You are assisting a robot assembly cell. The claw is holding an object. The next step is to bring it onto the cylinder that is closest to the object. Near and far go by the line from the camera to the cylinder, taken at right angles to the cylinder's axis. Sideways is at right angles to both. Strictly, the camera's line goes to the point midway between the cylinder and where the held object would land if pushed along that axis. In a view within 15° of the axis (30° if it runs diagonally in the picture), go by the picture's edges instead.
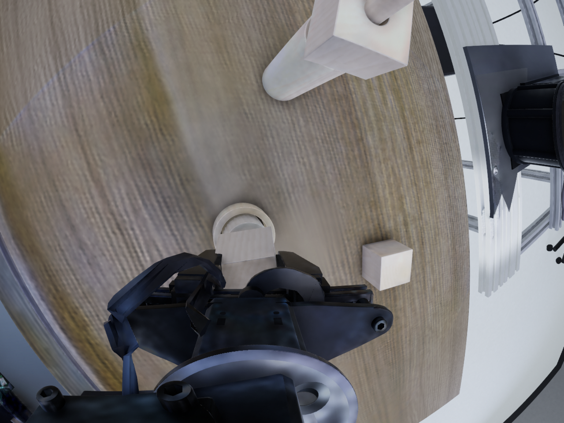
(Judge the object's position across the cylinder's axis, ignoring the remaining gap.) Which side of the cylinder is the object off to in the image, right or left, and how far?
Left, 1 mm
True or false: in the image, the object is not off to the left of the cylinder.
False
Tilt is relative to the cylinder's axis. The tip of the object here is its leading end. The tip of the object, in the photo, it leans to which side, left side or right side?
right
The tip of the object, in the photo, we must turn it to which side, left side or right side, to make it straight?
left
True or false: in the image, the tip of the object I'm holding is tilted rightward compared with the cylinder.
True
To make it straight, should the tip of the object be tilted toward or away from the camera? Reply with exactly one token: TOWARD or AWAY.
AWAY
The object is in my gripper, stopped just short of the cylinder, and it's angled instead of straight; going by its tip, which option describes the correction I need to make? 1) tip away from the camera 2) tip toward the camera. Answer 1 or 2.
1
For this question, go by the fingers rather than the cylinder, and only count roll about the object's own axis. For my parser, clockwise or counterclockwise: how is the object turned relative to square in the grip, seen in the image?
counterclockwise
